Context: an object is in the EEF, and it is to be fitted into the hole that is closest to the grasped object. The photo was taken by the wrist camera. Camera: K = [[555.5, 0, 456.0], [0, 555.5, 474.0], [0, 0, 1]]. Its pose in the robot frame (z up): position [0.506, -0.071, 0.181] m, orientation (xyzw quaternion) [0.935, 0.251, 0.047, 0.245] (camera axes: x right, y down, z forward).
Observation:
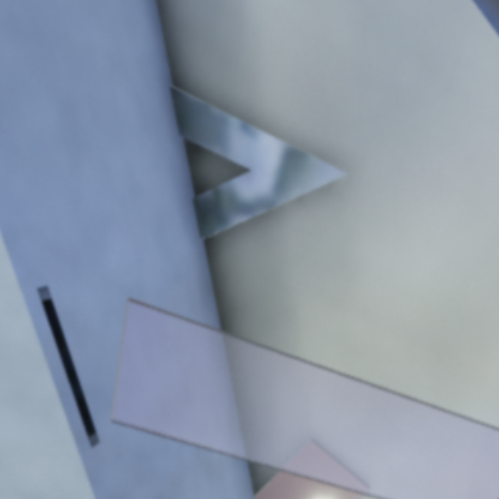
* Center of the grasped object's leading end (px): (119, 363)
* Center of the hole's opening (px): (70, 371)
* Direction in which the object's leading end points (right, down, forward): [-0.91, -0.29, -0.30]
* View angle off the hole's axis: 54°
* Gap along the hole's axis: 0.0114 m
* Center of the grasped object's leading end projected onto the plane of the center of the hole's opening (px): (65, 362)
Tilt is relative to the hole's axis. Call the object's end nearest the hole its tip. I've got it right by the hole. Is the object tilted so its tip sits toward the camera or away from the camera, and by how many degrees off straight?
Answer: Tip toward the camera, 17°
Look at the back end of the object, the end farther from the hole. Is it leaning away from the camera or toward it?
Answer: Away
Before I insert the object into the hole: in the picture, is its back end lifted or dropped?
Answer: Dropped
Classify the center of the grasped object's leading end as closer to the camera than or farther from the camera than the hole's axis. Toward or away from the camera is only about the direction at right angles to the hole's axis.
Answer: Closer
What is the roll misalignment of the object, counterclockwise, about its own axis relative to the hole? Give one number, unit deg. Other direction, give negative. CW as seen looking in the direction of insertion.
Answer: 3
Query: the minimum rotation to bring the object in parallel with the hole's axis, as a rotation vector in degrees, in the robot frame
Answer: [4, -8, 23]
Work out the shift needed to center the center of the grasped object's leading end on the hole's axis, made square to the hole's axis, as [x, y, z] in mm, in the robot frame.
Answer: [1.1, -1.9, -0.8]
